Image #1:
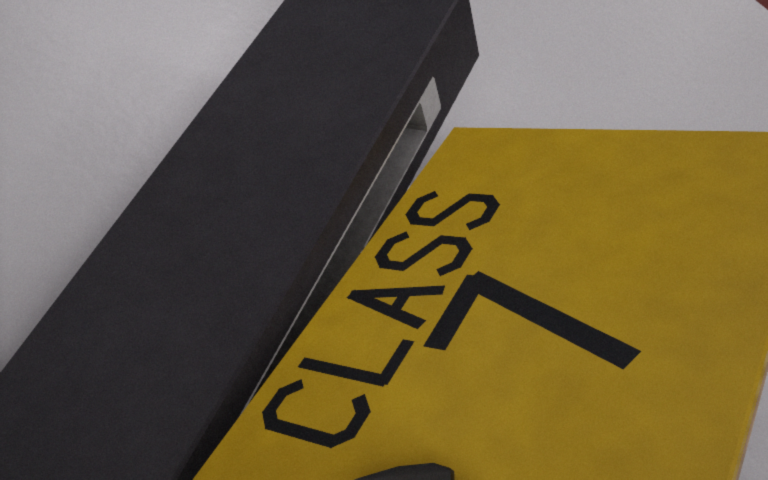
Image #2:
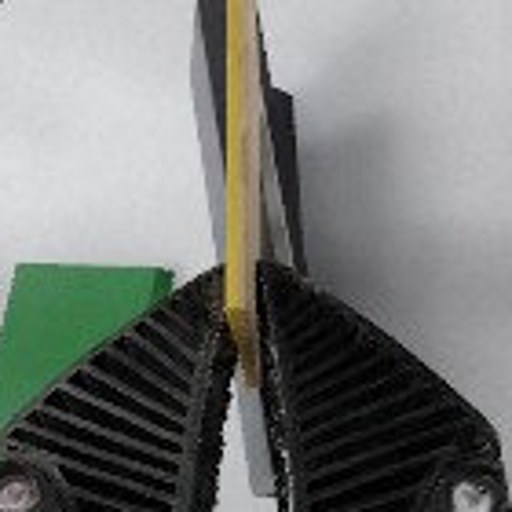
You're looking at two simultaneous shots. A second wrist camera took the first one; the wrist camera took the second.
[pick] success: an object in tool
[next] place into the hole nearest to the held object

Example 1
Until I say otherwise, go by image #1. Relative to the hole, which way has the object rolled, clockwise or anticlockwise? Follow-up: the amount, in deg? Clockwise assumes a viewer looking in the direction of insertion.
clockwise, 9°
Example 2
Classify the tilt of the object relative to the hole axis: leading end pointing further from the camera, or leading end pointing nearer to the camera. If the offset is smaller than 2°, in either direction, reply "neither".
further
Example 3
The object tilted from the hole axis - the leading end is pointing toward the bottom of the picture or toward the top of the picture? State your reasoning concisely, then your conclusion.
Leading end at (334, 299)
50 mm back along its center line: (765, 369)
If it were straight, that would be at (765, 408)
The difference has a component of 34.9 px toward the top of the picture
At about 10.47 px/mm, that's 34.9 / 10.47 = 3.3 mm
Its tail end leans asin(3.3 / 50) = 4° that way, so its leading end points toward the bottom of the picture
Final answer: down
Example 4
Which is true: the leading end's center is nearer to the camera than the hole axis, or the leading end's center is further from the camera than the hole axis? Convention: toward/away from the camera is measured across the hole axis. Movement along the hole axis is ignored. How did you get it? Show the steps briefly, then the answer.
Image #1: leading end at (334, 299), hole at (315, 310)
Image #2: leading end at (253, 218), hole at (270, 225)
Let g be the gap along the axis, d the offset away from image #1's camera, and s the offset downward in image #1
s ≈ -1.9 mm
In image #1 it looks 1.9 mm out along the axis: 0.88 g + 0.48 d = 1.9
In image #2 it looks -3.8 mm across the axis (right is positive): 0.59 d + 0.81 s = -3.8
Solving: g = 4.2 mm, d = -3.8 mm
Final answer: nearer
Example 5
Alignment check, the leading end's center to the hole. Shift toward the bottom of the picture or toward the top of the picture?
down
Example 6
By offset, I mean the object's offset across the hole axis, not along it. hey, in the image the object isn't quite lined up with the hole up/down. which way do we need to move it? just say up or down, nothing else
down
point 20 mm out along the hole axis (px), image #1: (455, 346)
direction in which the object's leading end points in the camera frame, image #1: [-0.82, -0.09, 0.56]
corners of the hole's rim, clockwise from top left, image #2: (231, 78), (256, 76), (314, 394), (285, 397)
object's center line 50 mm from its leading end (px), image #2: (237, 84)
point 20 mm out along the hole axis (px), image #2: (285, 178)
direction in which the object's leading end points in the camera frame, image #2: [0.08, 0.33, 0.94]
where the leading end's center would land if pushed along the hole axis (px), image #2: (250, 227)
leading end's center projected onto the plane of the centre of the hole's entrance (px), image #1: (305, 292)
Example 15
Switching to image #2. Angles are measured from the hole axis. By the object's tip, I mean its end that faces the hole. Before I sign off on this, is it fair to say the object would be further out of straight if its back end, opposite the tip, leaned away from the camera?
No
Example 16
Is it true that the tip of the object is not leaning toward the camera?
Yes
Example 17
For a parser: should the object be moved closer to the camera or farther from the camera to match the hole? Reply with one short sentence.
It should be moved farther from the camera.
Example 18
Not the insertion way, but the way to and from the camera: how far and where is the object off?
1.9 mm too close to the camera
